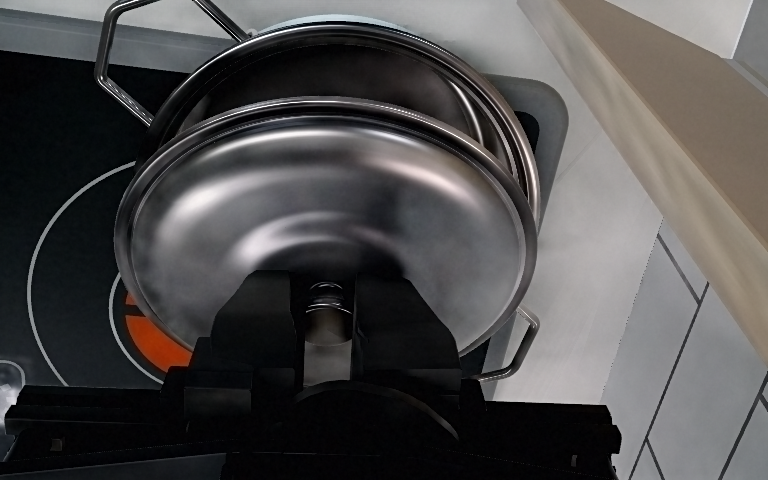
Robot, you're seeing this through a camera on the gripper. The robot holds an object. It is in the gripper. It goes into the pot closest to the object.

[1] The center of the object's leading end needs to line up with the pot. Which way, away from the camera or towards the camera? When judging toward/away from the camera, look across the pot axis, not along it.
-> away
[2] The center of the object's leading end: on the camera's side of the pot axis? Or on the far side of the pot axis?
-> camera's side
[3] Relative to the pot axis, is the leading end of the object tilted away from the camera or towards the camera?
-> towards
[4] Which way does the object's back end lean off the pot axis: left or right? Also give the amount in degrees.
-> left, 1°
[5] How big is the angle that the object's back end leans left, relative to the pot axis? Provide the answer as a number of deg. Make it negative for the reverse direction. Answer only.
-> +1
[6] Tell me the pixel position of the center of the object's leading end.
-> (328, 262)
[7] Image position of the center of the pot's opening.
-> (338, 223)
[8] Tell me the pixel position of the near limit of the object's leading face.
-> (324, 93)
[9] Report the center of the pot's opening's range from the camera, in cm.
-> 21.9 cm
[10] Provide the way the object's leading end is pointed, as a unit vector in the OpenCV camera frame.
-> [-0.02, -0.72, 0.70]
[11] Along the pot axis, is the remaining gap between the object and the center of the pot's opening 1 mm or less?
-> no
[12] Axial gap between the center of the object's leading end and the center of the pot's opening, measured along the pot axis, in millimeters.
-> 25 mm
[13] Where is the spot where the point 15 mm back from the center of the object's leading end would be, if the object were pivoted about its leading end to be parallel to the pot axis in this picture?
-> (328, 301)
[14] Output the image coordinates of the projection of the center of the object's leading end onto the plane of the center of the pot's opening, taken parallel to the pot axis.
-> (328, 208)
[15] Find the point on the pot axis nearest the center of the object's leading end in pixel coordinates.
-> (339, 278)
